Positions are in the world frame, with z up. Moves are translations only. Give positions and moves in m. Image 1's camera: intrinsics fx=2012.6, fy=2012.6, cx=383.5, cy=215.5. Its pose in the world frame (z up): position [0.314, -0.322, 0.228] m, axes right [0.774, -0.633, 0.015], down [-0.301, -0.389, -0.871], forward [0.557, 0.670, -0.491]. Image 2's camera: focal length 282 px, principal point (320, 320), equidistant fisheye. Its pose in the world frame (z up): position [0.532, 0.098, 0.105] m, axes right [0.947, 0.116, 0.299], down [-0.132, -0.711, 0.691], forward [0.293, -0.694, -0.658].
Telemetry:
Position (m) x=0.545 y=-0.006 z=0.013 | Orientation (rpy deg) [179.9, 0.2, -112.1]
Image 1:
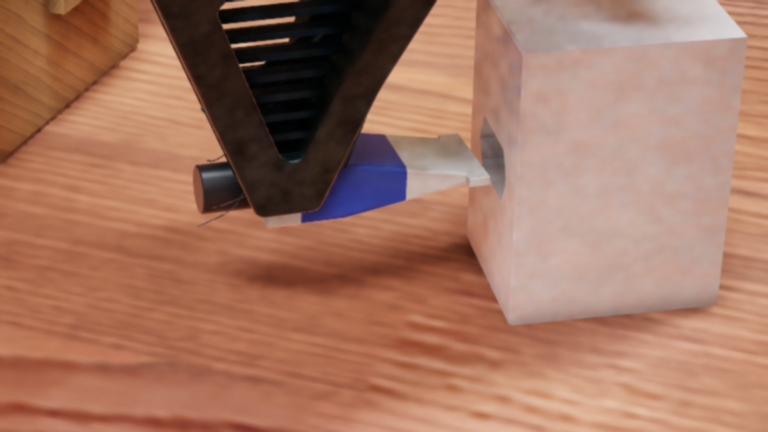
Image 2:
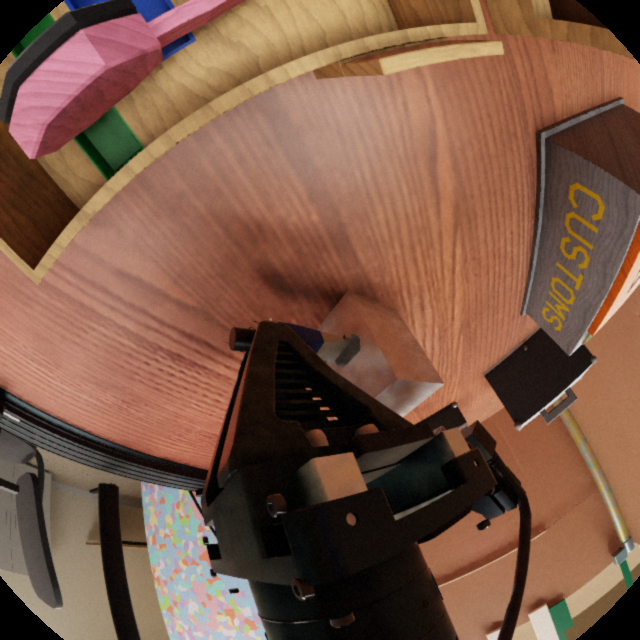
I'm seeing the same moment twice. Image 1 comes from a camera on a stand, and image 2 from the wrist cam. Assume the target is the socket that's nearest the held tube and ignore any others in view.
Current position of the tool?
x=0.545 y=-0.006 z=0.013

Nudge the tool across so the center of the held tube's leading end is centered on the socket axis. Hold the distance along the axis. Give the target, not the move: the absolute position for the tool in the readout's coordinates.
x=0.545 y=-0.006 z=0.013
